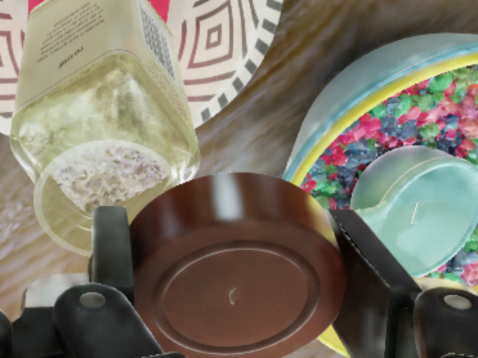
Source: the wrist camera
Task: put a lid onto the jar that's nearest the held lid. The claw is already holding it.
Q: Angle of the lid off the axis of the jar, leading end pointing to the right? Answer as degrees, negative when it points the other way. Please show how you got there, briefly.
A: Leading end at (225, 252)
10 mm back along its center line: (233, 290)
If it were straight, that would be at (233, 287)
The difference has a component of 0.9 px to the left
At about 5.04 px/mm, that's 0.9 / 5.04 = 0.2 mm
Its tail end leans asin(0.2 / 10) = 1° that way, so its leading end points to the right
Answer: +1
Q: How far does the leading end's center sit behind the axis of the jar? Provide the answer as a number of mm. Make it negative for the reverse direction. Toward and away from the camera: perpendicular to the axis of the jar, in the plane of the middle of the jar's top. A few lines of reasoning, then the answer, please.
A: Leading end at (225, 252), jar at (108, 201)
Gap along the axis ≈ 34.0 mm
Pushed straight on, it lands at (203, 157)
Its miss has a component of 31.5 px toward the viewer
Scale that way ≈ 3.17 px/mm
Offset = 31.5 / 3.17 = 9.9 mm
Answer: -9.9
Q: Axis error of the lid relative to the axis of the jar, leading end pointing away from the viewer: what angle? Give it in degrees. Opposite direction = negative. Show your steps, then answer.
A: If it were straight, the lid would be seen about 43° from end-on
It's seen about 49° from end-on
Its tail end leans 49 - 43 = 6° away from the viewer, so its leading end points toward the viewer
Answer: -6
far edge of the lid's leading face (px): (230, 321)
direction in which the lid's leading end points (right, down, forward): [-0.03, -0.54, 0.84]
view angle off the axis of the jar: 39°
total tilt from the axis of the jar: 5°
